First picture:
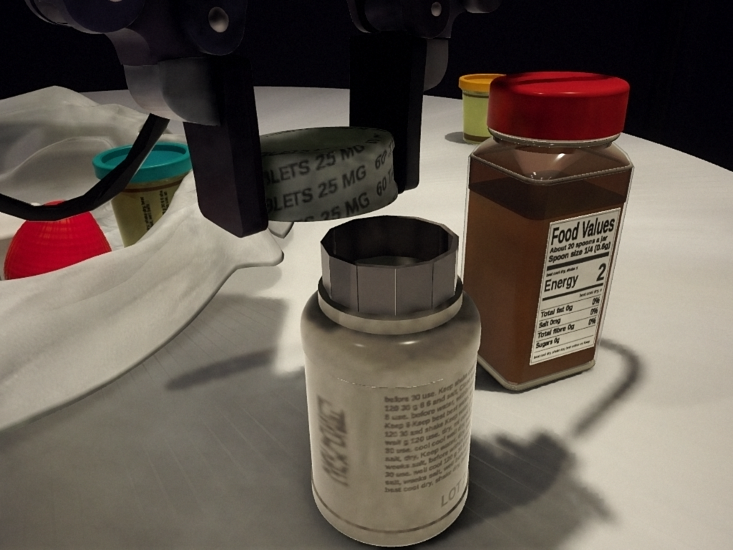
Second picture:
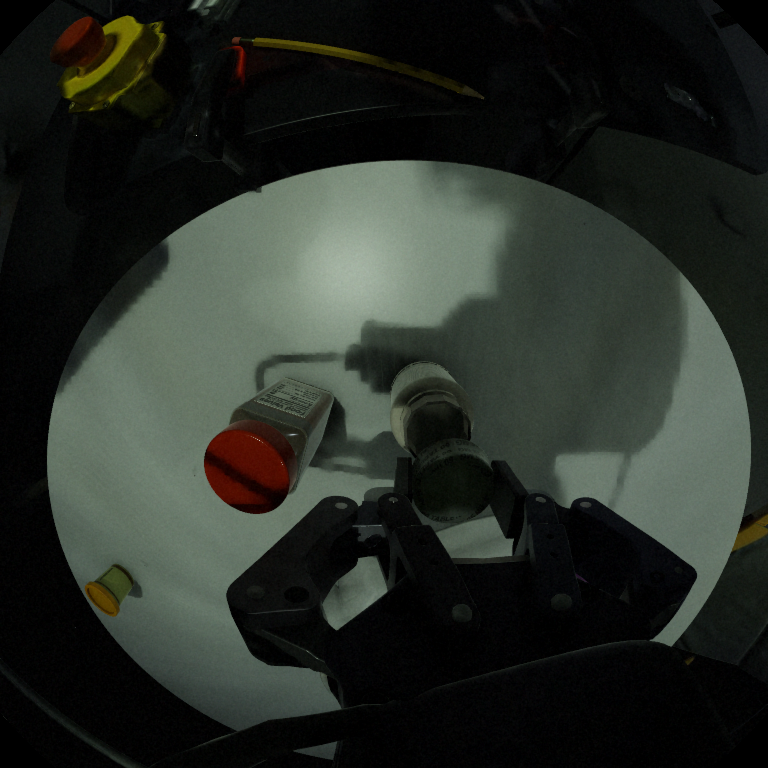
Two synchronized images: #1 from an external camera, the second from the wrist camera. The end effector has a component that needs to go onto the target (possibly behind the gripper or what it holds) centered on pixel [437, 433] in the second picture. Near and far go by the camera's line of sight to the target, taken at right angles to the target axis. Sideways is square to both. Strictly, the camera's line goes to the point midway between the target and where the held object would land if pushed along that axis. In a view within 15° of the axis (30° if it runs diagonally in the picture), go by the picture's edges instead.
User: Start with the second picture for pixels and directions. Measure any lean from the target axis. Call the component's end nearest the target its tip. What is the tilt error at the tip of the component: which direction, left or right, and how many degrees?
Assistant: Right, 3°

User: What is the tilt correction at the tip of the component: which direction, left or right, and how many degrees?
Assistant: Left, 3°

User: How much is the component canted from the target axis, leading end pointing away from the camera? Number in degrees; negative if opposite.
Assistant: -4

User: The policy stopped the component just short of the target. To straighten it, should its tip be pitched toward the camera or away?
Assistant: Its tip should be pitched away from the camera.

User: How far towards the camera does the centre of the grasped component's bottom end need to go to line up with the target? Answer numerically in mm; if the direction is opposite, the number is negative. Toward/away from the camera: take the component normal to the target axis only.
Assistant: 20

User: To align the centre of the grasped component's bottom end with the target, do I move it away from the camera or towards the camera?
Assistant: towards
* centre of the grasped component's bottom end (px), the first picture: [319, 198]
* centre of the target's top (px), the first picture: [389, 238]
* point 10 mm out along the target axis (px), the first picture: [389, 199]
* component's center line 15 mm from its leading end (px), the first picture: [314, 138]
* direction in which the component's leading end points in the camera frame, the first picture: [0.06, 0.92, 0.38]
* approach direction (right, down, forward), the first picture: [0.02, 0.89, 0.45]
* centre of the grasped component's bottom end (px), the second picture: [450, 474]
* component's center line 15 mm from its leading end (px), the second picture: [455, 491]
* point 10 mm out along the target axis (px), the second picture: [440, 441]
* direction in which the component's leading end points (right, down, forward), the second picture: [0.04, -0.30, 0.95]
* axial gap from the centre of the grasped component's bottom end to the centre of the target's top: 7 mm
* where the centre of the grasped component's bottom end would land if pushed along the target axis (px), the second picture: [448, 468]
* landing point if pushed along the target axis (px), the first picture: [321, 224]

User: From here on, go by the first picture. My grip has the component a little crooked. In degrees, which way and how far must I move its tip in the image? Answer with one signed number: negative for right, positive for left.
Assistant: 3°

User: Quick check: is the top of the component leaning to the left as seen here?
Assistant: Yes.
